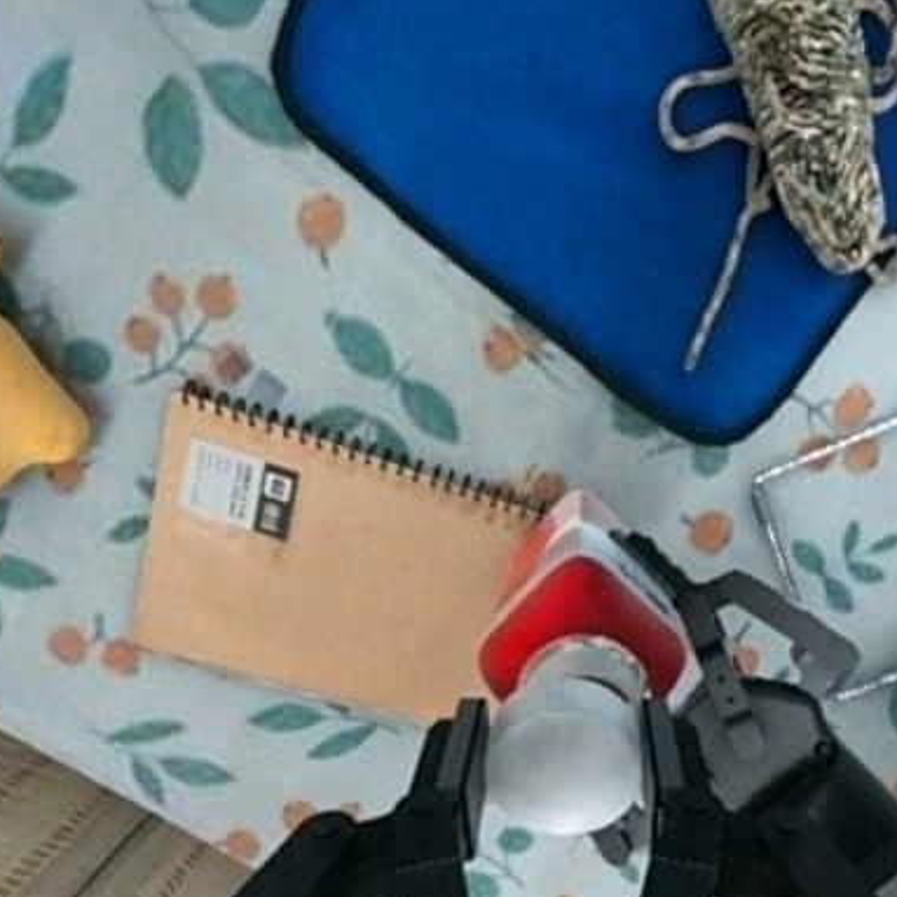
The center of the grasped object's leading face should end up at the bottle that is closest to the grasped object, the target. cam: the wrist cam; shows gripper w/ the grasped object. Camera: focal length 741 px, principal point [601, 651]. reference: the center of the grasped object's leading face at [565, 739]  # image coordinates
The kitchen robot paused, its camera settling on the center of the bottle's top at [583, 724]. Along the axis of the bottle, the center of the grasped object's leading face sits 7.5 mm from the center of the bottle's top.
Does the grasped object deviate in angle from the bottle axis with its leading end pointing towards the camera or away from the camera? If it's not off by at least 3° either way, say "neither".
towards
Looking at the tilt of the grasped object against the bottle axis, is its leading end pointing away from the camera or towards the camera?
towards
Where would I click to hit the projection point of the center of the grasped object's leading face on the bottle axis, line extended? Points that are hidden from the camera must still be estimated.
[584, 737]
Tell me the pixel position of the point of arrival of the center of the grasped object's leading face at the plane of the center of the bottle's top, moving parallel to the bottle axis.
[565, 726]
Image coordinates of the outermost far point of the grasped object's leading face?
[565, 795]
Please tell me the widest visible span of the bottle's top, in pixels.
117
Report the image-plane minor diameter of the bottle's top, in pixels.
104
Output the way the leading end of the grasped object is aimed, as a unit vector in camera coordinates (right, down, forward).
[-0.02, -0.52, 0.85]
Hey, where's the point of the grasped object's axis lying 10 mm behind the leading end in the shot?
[564, 763]
